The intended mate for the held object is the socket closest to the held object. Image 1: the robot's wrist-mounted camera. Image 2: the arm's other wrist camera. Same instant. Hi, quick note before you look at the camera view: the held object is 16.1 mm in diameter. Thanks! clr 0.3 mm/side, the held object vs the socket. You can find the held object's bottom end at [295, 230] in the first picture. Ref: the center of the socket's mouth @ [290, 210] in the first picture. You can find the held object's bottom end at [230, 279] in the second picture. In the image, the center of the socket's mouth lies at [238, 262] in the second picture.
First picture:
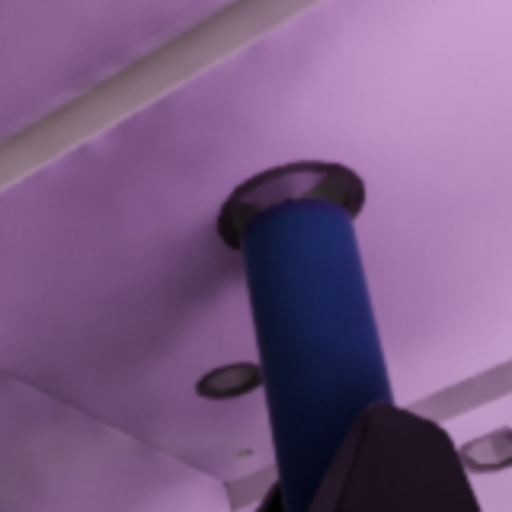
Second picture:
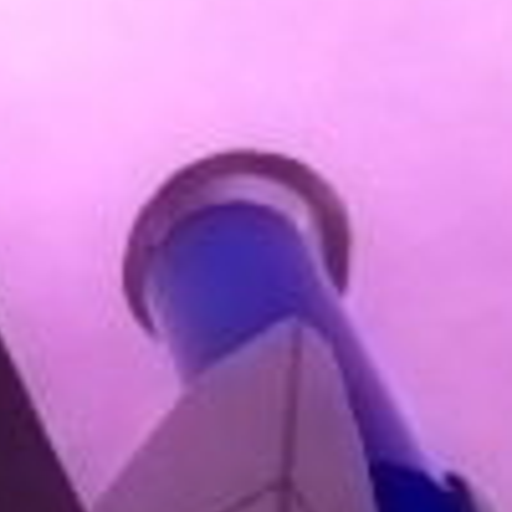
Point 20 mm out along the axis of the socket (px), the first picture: [326, 327]
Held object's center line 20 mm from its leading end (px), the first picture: [320, 354]
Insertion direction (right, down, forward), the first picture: [-0.20, -0.82, 0.54]
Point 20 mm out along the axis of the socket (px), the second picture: [290, 340]
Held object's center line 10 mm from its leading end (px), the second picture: [252, 327]
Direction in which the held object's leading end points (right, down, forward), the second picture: [-0.27, -0.29, 0.92]
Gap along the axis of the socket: 5 mm
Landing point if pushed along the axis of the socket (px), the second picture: [219, 262]
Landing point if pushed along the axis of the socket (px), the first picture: [287, 203]

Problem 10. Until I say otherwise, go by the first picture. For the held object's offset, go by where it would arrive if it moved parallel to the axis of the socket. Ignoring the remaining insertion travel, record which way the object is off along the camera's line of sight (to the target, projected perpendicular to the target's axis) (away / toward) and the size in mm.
Toward, 2 mm

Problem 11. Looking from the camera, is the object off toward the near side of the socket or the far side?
Near side

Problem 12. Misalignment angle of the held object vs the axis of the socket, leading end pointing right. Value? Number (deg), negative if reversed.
5

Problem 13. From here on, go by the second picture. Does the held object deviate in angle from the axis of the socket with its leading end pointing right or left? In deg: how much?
2 degrees right
